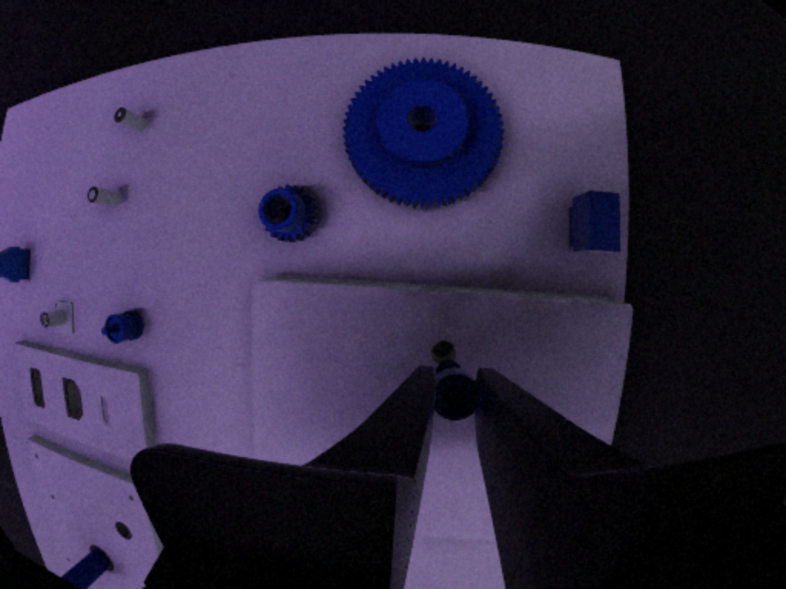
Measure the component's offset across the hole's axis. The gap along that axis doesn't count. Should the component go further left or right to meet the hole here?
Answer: left
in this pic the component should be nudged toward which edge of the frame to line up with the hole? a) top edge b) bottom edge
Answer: a
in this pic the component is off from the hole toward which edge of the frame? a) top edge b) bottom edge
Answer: b
